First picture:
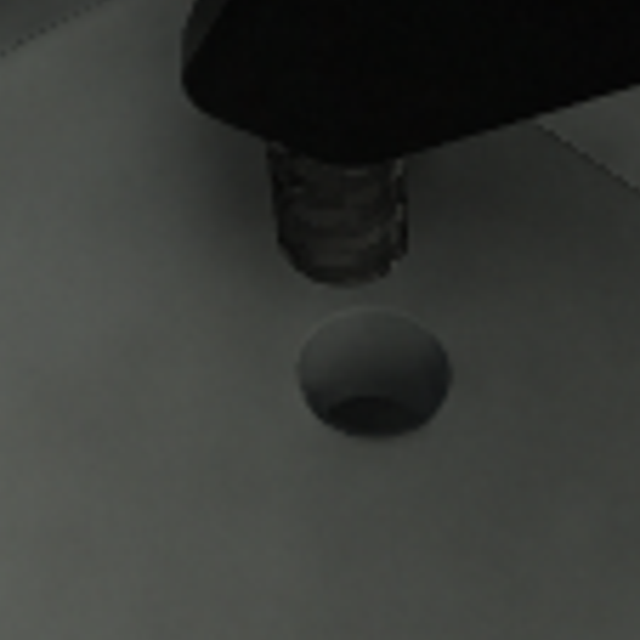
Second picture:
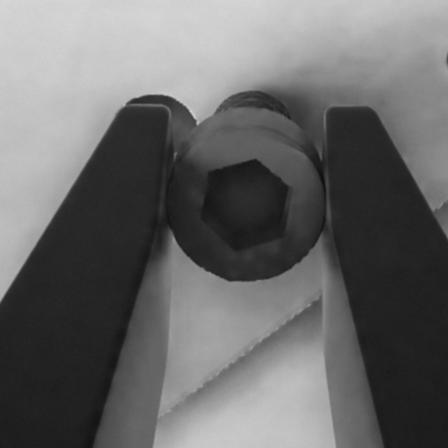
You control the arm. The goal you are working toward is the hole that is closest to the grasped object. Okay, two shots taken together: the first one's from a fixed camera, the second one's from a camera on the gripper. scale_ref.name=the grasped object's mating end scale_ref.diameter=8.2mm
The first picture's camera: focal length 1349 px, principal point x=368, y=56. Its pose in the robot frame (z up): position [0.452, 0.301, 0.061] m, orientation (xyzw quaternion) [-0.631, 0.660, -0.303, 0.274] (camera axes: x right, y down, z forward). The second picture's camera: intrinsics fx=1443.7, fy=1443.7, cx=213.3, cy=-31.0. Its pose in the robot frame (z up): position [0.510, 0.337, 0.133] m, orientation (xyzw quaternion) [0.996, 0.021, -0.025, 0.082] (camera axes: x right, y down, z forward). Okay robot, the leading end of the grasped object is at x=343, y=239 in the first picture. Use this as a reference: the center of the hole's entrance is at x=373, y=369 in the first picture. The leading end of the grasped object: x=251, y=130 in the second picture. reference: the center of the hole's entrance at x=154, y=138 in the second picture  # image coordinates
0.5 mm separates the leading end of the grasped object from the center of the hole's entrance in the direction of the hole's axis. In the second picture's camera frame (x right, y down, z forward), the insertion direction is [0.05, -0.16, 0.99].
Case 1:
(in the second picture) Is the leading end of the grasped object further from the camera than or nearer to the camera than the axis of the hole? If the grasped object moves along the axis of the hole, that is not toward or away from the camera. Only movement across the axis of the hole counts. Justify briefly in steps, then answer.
The second picture: leading end at x=251, y=130, hole at x=154, y=138
The first picture: leading end at x=343, y=239, hole at x=373, y=369
Let g be the gap along the axis, d the offset away from the second picture's camera, and s the offset to the right in the second picture
s ≈ 9.2 mm
In the second picture it looks -3.7 mm out along the axis: 0.29 g + 0.95 d - 0.1 s = -3.7
In the first picture it looks 8.0 mm out along the axis: 0.58 g - 0.07 d + 0.81 s = 8.0
Solving: g = 0.6 mm, d = -3.1 mm
Answer: nearer
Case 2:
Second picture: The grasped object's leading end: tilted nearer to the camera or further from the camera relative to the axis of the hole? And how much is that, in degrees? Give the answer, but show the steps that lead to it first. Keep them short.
If it were straight, the grasped object would be seen about 16° from end-on
It's seen about 12° from end-on
Its rear end leans 16 - 12 = 4° nearer to the camera, so its leading end points further from the camera
Answer: further, 4°
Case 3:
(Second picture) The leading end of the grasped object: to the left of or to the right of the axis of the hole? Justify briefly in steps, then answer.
Leading end at x=251, y=130, hole at x=154, y=138
Gap along the axis ≈ 0.5 mm
Pushed straight in, it lands at x=251, y=129
Its miss has a component of 92.6 px to the right
Scale that way ≈ 10.04 px/mm
Offset = 92.6 / 10.04 = 9.2 mm
Answer: right
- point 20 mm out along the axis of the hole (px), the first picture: x=383, y=128
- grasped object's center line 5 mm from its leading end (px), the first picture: x=338, y=185
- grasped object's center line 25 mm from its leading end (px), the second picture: x=246, y=195
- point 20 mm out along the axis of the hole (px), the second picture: x=133, y=202
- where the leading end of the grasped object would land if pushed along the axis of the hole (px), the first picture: x=343, y=244
